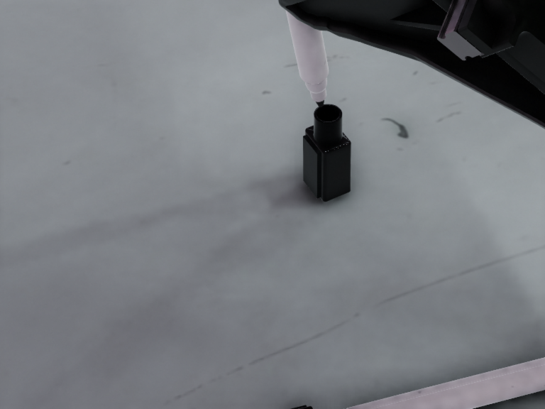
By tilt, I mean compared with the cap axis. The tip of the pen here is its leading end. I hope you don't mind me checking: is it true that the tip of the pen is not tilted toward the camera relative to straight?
Yes
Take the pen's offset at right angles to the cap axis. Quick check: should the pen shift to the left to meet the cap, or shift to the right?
It should shift to the right.
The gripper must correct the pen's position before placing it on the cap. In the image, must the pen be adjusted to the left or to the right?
To the right
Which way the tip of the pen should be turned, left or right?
It should be turned to the left.
